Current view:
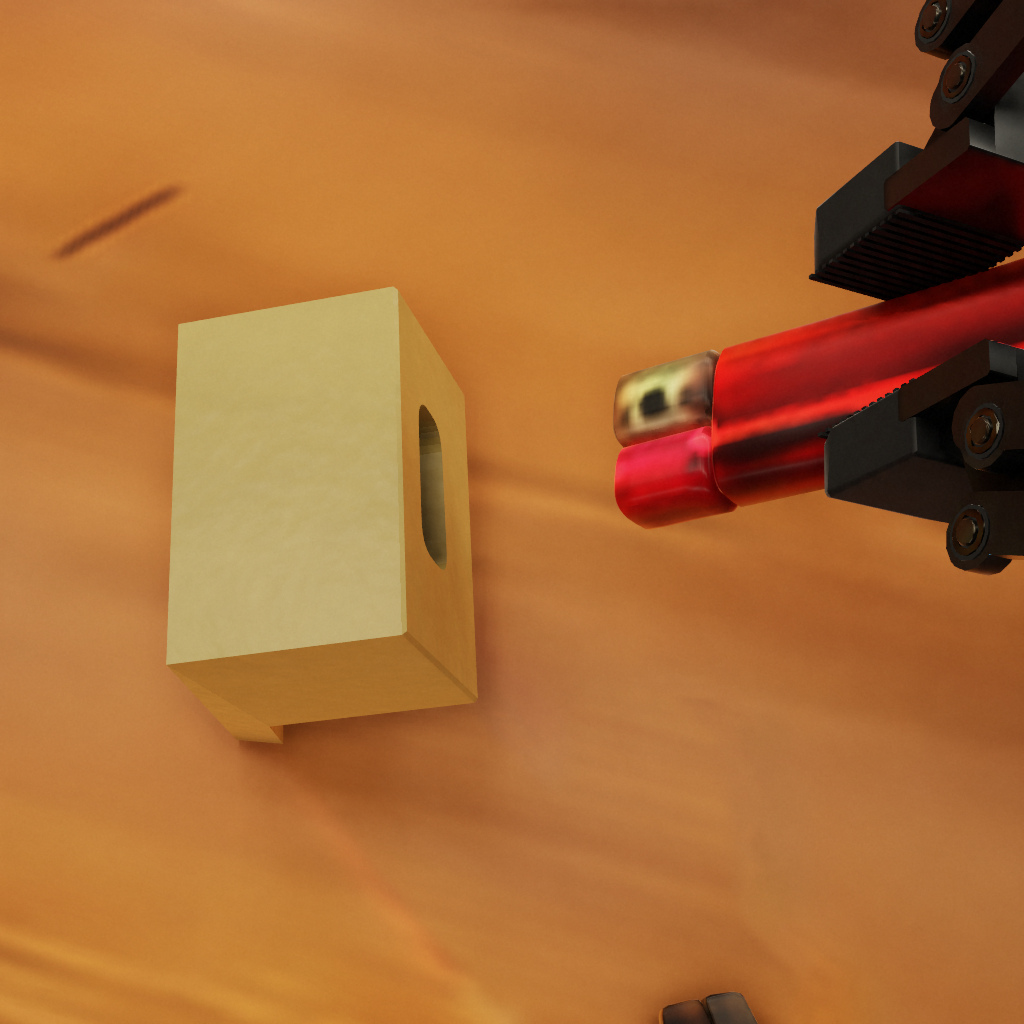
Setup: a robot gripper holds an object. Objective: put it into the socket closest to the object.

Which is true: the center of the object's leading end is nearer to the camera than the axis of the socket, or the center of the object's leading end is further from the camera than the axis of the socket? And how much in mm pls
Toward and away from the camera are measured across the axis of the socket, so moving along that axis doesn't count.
further, 0.1 mm

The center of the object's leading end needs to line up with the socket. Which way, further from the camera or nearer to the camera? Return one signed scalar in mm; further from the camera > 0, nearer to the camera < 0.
-0.1

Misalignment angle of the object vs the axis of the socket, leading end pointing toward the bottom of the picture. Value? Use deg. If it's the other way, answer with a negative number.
5

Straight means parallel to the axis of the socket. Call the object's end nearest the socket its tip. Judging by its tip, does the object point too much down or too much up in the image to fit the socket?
down

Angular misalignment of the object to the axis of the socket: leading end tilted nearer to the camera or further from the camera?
further

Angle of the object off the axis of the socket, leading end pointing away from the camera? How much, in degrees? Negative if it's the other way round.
26
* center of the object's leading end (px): (627, 453)
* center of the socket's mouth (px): (432, 486)
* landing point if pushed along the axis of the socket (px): (432, 482)
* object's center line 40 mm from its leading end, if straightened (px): (927, 409)
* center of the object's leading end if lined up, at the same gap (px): (628, 457)
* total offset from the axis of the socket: 0.6 mm
